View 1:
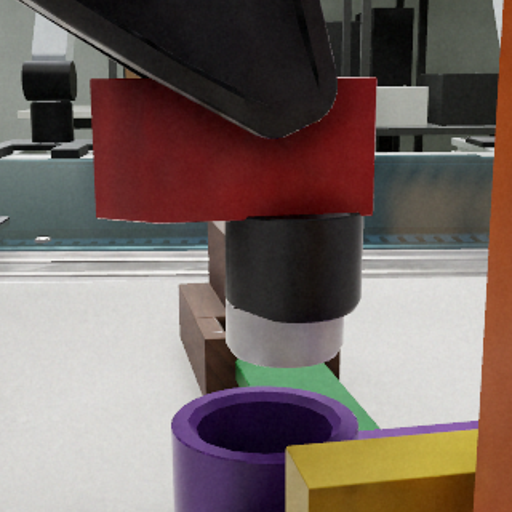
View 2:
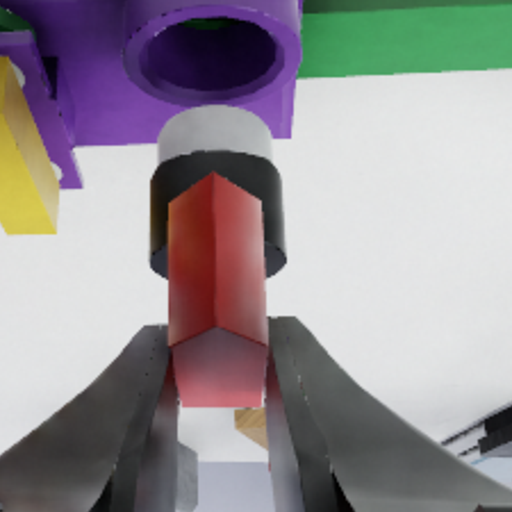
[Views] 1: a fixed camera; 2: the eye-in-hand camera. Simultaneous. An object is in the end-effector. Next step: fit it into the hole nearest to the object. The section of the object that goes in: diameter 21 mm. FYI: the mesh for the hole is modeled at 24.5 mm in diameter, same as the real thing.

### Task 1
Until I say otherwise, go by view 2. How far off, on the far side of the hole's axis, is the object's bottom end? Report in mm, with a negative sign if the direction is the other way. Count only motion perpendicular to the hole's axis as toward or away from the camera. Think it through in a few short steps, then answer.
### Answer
View 2: leading end at (214, 130), hole at (211, 62)
View 1: leading end at (284, 350), hole at (264, 419)
Let g be the gap along the axis, d the offset away from view 2's camera, and s the offset to the right in view 2
s ≈ 0.1 mm
In view 2 it looks 12.7 mm out along the axis: 0.82 g + 0.57 d = 12.7
In view 1 it looks 3.6 mm across the axis (right is positive): 0.98 d - 0.19 s = 3.6
Solving: g = 12.9 mm, d = 3.7 mm
So: +3.7
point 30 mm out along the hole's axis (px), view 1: (264, 259)
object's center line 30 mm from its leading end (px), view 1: (285, 184)
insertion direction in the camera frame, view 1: [0.01, 0.98, 0.22]
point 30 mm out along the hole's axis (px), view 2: (215, 205)
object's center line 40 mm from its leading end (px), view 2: (219, 340)
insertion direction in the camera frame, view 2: [0.00, -0.88, 0.48]
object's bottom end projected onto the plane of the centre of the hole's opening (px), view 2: (212, 72)
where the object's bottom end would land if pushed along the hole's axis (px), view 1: (284, 418)
